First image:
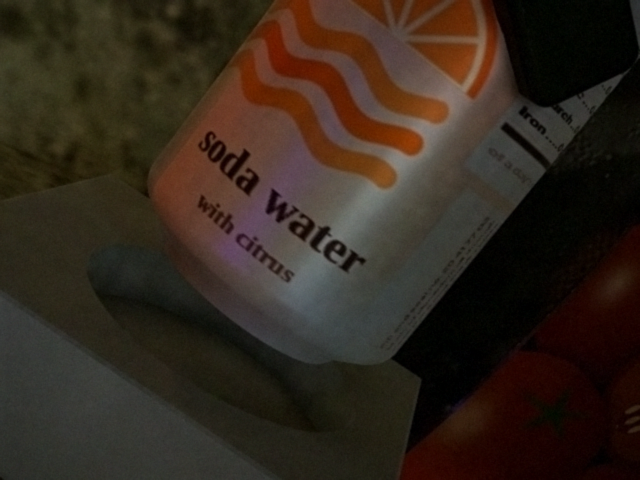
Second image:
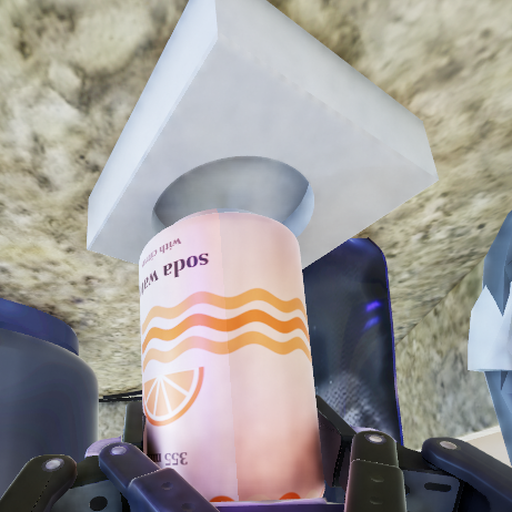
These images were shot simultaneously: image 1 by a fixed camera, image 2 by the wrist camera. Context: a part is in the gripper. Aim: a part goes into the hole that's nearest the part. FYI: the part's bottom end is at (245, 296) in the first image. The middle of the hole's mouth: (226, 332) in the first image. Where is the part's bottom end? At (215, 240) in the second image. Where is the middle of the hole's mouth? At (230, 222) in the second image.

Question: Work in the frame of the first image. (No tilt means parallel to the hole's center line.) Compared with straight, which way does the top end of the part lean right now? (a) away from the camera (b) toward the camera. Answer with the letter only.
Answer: a
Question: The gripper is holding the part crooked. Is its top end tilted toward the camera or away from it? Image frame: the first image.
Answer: away
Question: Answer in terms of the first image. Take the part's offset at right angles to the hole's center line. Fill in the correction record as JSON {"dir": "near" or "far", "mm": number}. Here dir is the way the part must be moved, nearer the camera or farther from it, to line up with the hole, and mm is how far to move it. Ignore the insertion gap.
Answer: {"dir": "far", "mm": 8.9}
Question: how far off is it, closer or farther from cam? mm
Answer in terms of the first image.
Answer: closer, 8.9 mm
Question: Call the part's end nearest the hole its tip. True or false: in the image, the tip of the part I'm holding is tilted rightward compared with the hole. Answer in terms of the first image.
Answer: False
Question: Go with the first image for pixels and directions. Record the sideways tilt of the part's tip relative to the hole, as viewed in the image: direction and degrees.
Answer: Left, 6°
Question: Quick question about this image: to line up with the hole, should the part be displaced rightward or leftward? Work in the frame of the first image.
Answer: It should be displaced rightward.
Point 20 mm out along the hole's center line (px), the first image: (271, 261)
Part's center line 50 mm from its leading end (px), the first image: (387, 115)
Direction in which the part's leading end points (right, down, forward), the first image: [-0.61, 0.78, 0.15]
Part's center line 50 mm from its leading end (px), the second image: (223, 353)
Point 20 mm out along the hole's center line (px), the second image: (234, 260)
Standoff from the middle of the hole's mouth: 12.6 mm
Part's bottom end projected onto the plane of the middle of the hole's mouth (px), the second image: (214, 215)
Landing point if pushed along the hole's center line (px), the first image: (216, 342)
